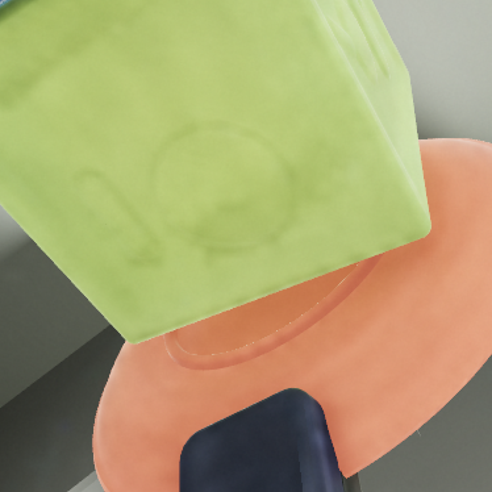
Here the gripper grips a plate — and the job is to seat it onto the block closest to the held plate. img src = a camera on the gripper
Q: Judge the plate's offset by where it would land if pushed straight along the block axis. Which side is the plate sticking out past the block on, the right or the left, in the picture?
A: left

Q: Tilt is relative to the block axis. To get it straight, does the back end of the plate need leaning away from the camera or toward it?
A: Away from the camera
